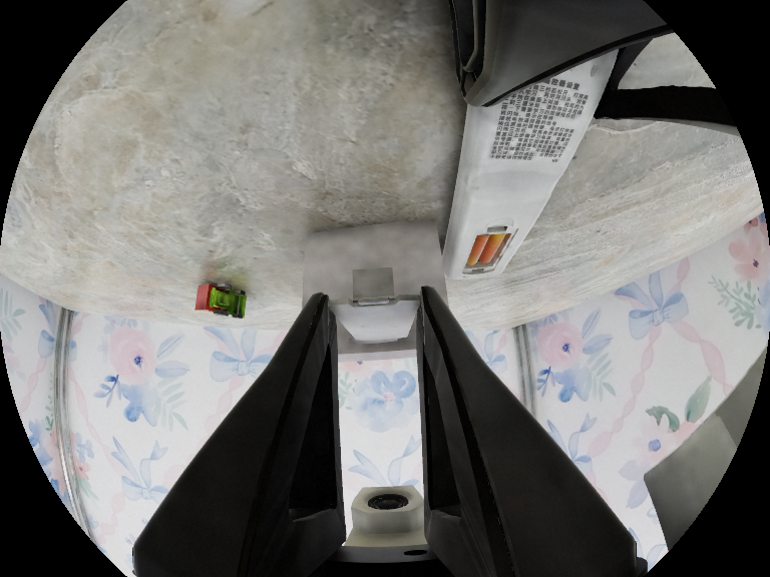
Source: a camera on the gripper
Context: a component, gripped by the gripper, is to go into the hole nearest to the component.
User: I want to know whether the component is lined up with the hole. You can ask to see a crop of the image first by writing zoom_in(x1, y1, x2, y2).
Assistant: zoom_in(300, 200, 470, 370)
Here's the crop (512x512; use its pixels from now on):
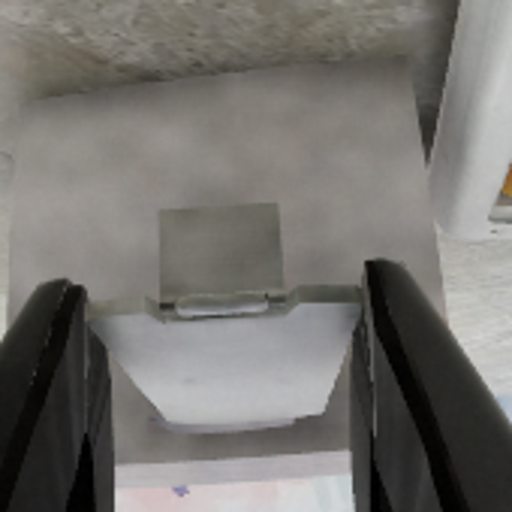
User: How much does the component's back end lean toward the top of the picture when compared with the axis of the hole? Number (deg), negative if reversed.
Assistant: +1.2
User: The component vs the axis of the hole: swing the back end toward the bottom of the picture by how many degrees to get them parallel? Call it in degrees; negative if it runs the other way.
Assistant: +1.2
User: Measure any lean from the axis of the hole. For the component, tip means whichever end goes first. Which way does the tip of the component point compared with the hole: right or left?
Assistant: Left
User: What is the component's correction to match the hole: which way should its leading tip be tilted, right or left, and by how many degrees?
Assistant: Right, 5.6 degrees
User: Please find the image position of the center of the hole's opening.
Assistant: (219,420)
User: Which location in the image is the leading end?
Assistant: (245,414)
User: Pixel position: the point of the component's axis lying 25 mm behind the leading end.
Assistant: (238,383)
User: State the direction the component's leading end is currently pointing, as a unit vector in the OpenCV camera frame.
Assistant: [0.02, 0.34, 0.94]
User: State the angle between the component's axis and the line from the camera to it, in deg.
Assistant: 9.5
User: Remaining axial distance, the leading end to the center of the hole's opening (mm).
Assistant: Can't tell exactly when looking along the axis: probably 11 to 26 mm. A look from the side would help.
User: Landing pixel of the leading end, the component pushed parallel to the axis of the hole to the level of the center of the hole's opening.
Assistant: (255,425)
